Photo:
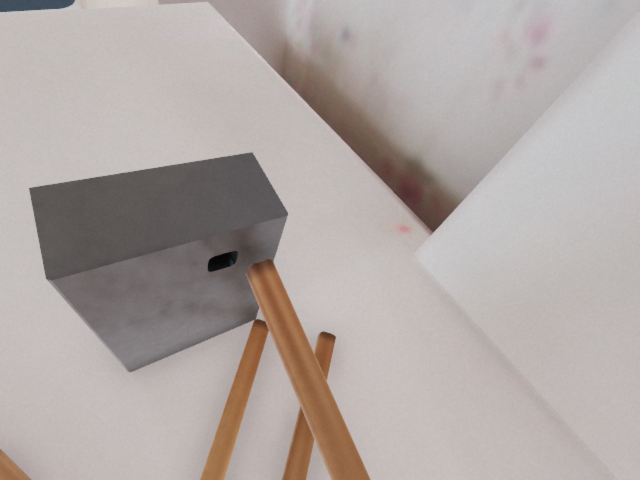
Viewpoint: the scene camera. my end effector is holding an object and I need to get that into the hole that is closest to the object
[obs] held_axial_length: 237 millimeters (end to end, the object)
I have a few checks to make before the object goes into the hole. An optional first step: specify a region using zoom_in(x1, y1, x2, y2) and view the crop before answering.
zoom_in(180, 220, 320, 360)
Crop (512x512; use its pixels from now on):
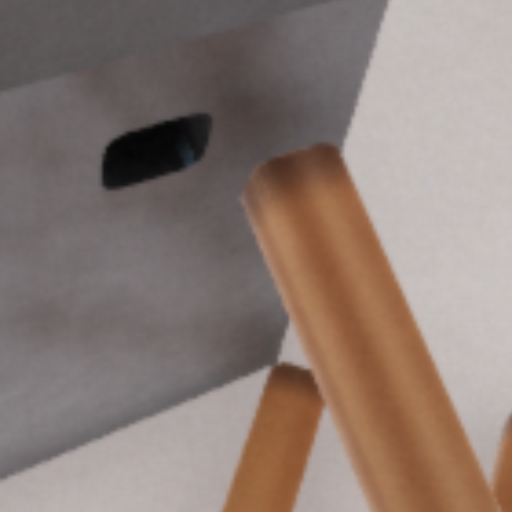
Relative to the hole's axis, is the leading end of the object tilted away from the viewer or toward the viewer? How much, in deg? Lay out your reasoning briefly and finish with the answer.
If it were straight, the object would be seen about 66° from end-on
It's seen about 74° from end-on
Its tail end leans 74 - 66 = 8° away from the viewer, so its leading end points toward the viewer
So: 8° toward
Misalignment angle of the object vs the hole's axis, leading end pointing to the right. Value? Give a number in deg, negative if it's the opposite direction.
3
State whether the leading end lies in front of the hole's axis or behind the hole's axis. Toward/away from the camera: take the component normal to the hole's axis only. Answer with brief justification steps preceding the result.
Leading end at (285, 165), hole at (156, 151)
Gap along the axis ≈ 3.4 mm
Pushed straight in, it lands at (268, 130)
Its miss has a component of 27.1 px away from the viewer
Scale that way ≈ 5.74 px/mm
Offset = 27.1 / 5.74 = 4.7 mm
So: behind
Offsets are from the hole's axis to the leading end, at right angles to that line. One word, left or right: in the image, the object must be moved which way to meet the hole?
left
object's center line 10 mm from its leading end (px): (335, 279)
